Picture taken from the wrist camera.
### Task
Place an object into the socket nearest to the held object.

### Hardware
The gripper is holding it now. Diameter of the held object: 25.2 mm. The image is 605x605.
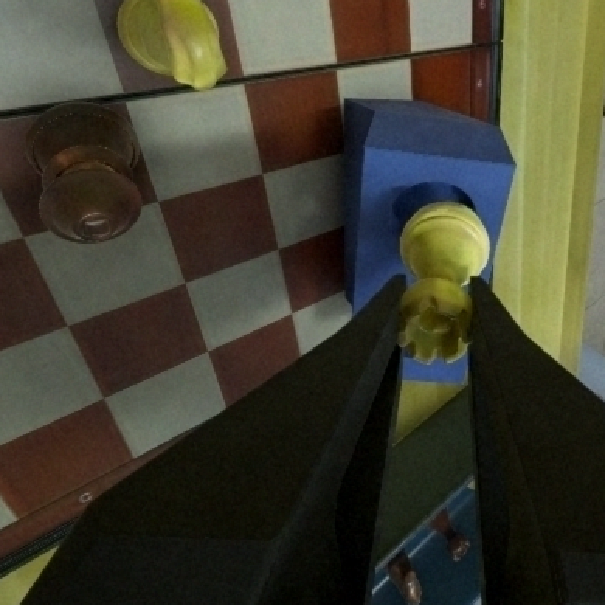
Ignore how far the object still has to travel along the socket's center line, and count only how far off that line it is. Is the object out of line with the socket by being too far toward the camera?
Yes
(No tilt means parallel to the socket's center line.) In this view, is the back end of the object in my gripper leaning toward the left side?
Yes
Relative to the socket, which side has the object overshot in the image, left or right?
Right
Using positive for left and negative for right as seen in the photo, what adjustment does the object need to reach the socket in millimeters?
+3.7 mm
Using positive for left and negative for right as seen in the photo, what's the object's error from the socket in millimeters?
-3.7 mm
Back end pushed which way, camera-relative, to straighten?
Away from the camera.
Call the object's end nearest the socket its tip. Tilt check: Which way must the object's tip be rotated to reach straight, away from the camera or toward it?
The tip must be rotated 4° toward the camera.
